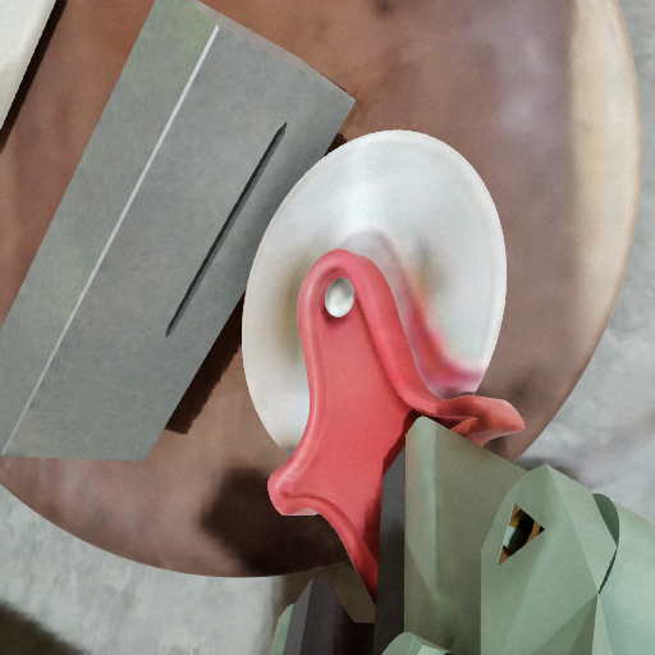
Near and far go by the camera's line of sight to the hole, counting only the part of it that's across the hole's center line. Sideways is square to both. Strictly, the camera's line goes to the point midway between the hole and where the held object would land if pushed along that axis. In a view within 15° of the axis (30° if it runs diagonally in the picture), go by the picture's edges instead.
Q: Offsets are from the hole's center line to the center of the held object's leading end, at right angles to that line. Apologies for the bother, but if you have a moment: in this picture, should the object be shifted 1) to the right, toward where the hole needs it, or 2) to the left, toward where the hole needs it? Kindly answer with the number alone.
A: 2
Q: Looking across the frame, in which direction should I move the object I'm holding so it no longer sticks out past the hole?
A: To the left.
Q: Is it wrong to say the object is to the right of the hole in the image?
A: No
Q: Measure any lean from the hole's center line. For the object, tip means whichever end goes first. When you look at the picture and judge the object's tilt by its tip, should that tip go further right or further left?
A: The tip should go further left.
